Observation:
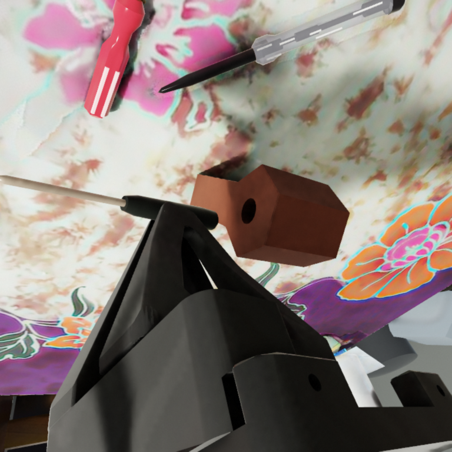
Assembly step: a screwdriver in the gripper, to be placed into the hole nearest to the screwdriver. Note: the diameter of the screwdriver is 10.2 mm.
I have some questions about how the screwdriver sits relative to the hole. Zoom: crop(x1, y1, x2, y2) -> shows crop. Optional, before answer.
crop(190, 170, 290, 270)
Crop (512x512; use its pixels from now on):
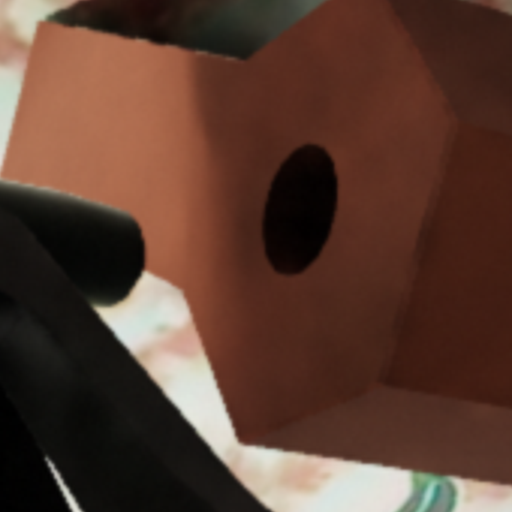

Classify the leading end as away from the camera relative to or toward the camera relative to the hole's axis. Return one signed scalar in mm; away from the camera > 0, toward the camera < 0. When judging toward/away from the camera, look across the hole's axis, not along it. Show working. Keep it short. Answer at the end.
Leading end at (123, 260), hole at (298, 209)
Gap along the axis ≈ 15.3 mm
Pushed straight in, it lands at (259, 288)
Its miss has a component of 21.4 px away from the camera
Scale that way ≈ 5.25 px/mm
Offset = 21.4 / 5.25 = 4.1 mm
Answer: 4.1

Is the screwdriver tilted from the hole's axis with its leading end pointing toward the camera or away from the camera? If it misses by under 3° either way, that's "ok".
Away
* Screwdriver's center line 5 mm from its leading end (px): (85, 253)
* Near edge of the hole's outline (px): (335, 216)
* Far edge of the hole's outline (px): (265, 203)
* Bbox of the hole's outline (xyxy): [262, 143, 337, 276]
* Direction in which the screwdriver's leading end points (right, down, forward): [0.68, 0.13, 0.72]
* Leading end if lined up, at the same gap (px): (161, 177)
